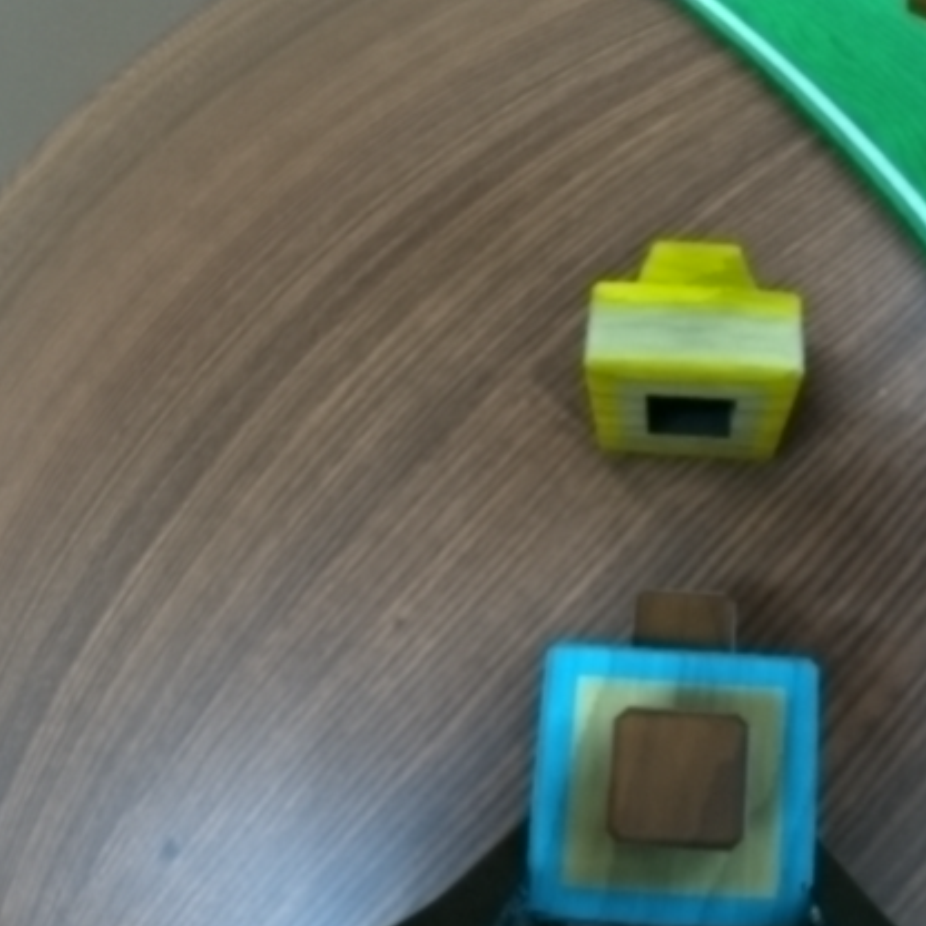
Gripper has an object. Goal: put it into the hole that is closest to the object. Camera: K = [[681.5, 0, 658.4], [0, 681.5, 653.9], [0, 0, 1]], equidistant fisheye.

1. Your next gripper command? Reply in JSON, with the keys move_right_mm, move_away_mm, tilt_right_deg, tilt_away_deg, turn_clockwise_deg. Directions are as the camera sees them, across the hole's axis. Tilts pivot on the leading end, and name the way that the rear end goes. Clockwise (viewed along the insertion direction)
{"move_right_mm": -0.4, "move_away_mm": 5.0, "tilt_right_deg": 0, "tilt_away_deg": 9, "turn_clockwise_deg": 0}
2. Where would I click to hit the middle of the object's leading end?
(684, 604)
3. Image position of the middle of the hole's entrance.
(689, 417)
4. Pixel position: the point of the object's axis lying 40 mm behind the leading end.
(666, 895)
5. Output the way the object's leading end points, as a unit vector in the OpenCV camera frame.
[0.06, -0.96, 0.28]
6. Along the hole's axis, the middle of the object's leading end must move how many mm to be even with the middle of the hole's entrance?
31.9 mm
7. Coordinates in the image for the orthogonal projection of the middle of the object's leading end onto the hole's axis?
(680, 610)
